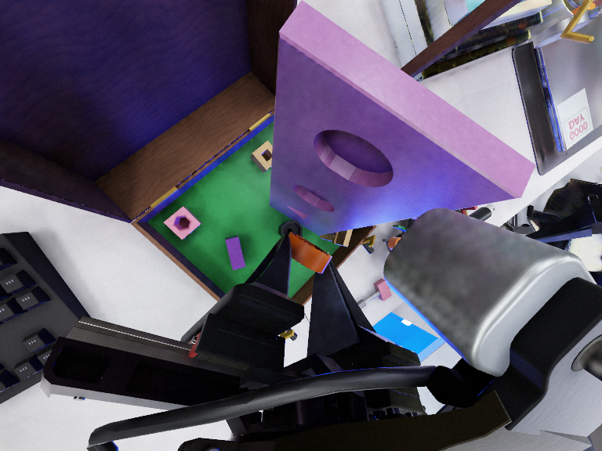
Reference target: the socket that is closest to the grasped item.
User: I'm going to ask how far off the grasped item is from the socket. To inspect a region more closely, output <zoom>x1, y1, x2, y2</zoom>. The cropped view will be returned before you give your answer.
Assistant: <zoom>270, 150, 410, 290</zoom>
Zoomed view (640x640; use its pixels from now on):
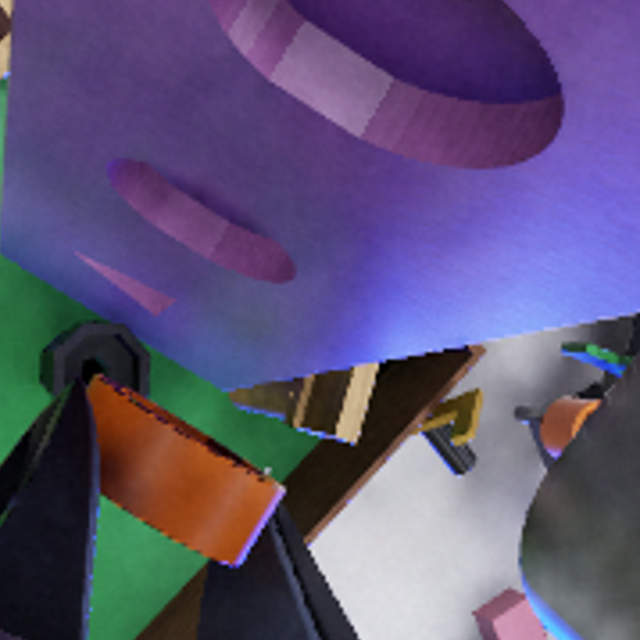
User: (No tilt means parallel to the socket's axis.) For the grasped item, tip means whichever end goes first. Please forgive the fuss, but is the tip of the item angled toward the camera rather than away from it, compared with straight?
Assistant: Yes
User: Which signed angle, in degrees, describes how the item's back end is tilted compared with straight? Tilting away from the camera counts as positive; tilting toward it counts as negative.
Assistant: +9°
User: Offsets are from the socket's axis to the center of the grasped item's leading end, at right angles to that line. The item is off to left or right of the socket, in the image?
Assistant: Right
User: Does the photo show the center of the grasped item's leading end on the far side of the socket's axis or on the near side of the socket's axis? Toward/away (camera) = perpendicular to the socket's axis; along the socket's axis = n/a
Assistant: near side
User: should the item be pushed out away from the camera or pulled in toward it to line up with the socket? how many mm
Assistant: pushed out away from the camera, 8.3 mm
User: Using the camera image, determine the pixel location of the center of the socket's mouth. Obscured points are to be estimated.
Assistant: (199, 223)
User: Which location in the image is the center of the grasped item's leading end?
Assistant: (190, 430)
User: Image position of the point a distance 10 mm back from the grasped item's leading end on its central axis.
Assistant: (155, 487)
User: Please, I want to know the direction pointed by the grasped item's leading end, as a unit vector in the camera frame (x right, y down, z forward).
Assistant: [0.52, -0.85, -0.01]
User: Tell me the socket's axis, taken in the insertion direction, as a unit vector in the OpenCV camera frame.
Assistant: [0.51, -0.85, 0.15]
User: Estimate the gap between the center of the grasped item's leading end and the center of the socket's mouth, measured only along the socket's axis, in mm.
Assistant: 30.4
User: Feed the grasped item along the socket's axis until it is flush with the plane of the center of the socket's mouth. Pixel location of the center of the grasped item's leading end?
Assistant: (289, 259)
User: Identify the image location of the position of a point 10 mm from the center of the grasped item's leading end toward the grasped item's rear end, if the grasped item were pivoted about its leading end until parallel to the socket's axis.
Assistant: (156, 488)
